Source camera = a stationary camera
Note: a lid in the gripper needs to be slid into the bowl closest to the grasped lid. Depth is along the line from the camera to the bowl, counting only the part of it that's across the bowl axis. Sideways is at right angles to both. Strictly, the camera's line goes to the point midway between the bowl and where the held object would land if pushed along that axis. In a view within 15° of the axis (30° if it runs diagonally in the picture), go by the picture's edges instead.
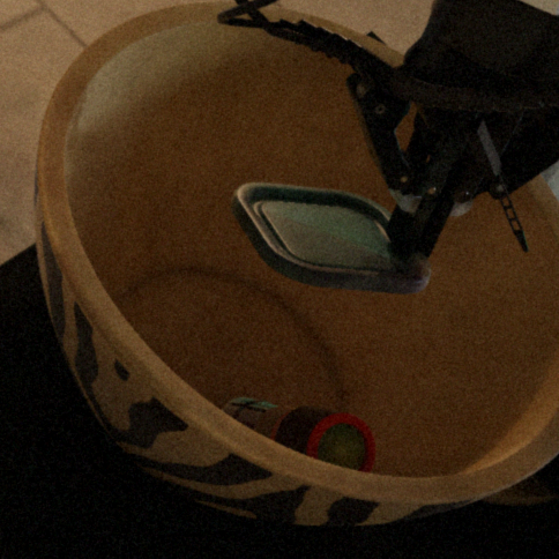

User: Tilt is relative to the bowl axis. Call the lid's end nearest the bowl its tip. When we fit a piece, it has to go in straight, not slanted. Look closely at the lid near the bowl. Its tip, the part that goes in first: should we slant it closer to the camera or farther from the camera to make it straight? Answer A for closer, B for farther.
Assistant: B
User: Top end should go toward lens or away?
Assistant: toward
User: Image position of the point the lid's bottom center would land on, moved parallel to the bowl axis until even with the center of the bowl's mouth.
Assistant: (286, 299)
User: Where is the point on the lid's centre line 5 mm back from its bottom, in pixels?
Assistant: (330, 234)
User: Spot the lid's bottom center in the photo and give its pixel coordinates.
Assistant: (327, 242)
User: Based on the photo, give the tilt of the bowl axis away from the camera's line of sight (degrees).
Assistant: 44°
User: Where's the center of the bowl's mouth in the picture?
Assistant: (280, 297)
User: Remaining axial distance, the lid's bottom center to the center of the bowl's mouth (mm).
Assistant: 51.2 mm
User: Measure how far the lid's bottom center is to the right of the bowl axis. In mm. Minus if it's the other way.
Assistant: 3.1
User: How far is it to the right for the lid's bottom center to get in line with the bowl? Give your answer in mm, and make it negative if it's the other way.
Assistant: -3.1
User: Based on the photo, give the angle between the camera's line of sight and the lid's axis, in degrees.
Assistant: 65°
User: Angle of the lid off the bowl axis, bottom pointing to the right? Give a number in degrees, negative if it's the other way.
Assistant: 15
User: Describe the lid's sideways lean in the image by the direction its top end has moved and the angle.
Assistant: Left, 15°
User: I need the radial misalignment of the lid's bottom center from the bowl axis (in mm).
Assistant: 3.4 mm
